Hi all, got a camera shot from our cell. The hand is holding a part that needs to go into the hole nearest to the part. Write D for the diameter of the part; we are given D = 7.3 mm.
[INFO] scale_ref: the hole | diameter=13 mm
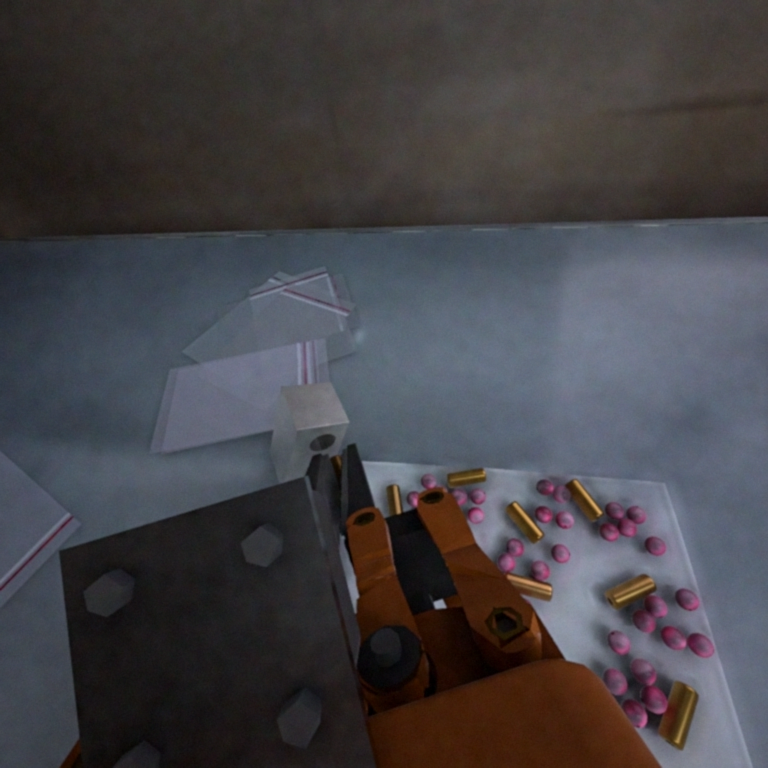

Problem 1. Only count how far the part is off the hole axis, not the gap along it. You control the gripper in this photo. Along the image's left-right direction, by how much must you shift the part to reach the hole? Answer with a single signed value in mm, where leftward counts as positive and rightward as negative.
+2.3 mm

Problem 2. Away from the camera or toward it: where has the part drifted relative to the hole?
Away from it

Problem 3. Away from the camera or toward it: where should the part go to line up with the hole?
Toward it

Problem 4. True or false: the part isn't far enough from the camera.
False
